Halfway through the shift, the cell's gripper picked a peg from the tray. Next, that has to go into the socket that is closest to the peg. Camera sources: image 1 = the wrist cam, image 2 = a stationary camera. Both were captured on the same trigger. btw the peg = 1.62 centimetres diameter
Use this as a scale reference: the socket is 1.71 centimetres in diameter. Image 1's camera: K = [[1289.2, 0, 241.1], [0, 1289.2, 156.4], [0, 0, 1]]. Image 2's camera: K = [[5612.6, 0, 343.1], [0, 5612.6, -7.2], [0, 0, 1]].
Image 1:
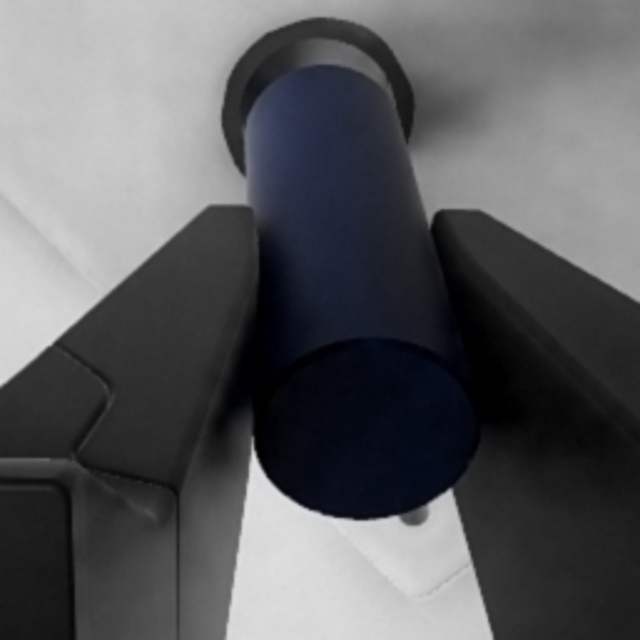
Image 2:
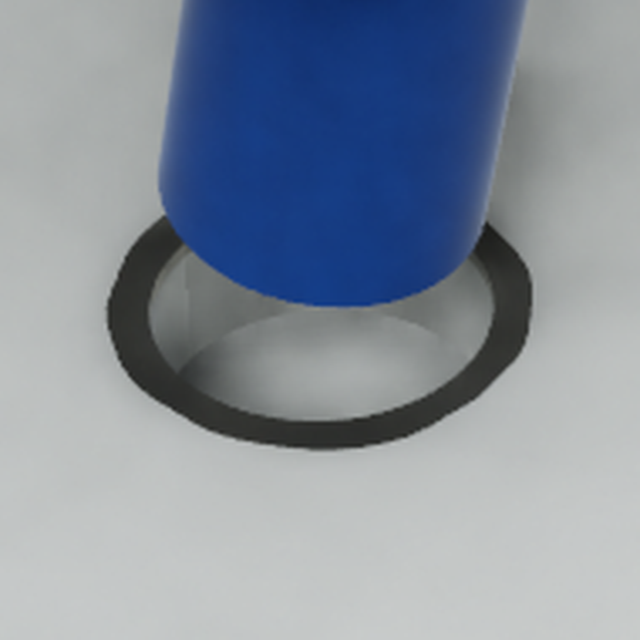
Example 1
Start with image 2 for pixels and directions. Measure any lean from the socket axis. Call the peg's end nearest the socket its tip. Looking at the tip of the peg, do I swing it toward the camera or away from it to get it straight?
Toward

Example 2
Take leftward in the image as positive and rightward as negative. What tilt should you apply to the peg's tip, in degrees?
-9°

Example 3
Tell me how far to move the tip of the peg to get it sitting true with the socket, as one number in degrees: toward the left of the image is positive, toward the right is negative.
-9°
